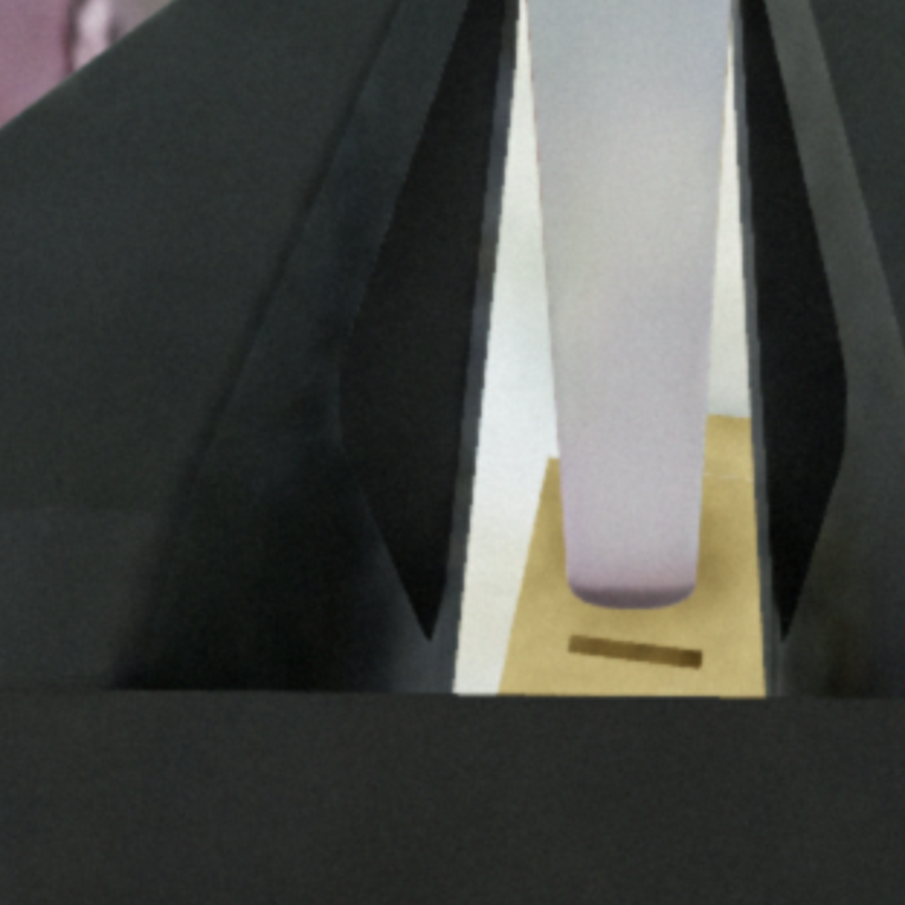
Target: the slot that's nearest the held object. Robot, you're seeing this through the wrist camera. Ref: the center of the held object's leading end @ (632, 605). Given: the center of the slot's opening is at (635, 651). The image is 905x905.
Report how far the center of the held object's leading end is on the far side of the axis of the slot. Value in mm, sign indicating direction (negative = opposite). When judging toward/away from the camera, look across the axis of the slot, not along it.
6

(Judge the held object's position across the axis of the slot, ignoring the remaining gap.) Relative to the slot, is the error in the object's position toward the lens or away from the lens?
Away from the lens

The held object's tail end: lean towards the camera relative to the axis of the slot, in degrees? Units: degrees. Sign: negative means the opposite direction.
-5.8

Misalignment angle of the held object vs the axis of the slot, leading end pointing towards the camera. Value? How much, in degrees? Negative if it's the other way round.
5.8

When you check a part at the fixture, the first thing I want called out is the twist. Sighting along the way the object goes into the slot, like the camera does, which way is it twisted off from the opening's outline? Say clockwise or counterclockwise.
counterclockwise

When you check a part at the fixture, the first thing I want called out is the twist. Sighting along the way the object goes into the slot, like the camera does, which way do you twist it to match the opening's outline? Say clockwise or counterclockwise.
clockwise

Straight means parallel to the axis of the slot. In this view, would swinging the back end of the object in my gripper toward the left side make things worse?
No

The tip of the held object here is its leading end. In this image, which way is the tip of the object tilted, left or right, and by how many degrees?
Left, 6.7 degrees
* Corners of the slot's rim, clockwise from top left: (570, 634), (703, 651), (700, 669), (567, 652)
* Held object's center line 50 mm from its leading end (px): (631, 405)
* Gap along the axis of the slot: 2 mm
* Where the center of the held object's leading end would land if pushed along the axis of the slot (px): (633, 610)
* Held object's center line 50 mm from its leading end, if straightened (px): (592, 456)
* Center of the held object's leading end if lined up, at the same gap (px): (633, 647)
